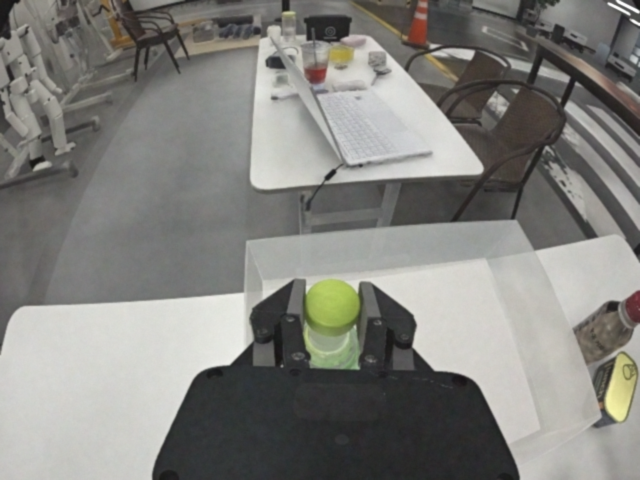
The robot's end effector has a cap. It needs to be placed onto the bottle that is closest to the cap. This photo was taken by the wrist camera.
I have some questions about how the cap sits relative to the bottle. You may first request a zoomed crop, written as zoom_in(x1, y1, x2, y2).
zoom_in(290, 280, 390, 380)
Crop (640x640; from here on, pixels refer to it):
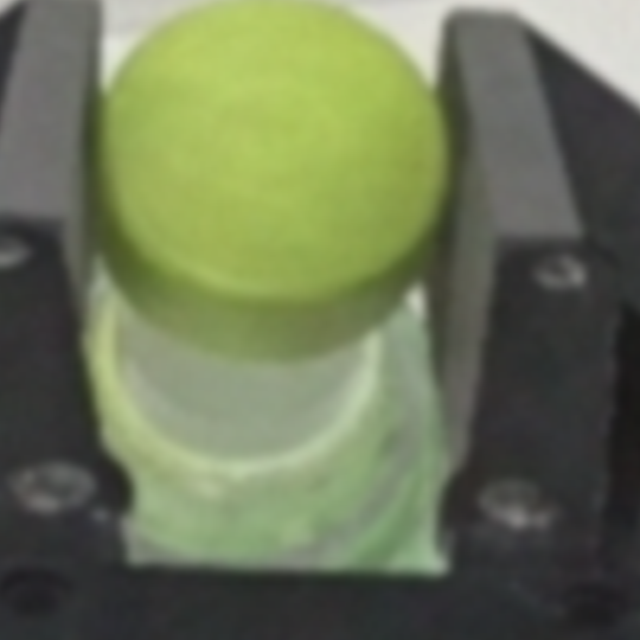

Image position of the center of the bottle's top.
[244, 305]

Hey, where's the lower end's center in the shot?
[264, 204]

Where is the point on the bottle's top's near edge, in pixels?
[229, 426]

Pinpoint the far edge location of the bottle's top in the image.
[259, 190]

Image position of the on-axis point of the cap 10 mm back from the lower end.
[270, 151]

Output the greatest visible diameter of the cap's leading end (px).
349 px

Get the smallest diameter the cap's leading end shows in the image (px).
310 px

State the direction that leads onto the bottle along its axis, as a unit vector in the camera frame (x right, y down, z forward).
[-0.02, 0.62, 0.78]

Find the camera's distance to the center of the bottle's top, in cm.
20.2 cm

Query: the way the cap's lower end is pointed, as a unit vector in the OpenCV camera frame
[-0.02, 0.63, 0.78]

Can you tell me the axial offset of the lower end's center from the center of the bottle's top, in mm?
30.2 mm

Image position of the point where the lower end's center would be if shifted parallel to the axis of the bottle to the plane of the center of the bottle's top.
[248, 332]

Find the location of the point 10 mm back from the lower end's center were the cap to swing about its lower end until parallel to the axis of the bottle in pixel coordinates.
[270, 153]

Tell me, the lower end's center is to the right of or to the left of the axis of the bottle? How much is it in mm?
Right, 0.7 mm

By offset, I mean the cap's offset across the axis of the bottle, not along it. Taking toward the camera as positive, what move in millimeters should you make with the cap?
-2.9 mm

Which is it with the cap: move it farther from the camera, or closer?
Move it farther from the camera, 2.9 mm.

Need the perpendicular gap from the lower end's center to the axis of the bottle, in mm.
2.9 mm
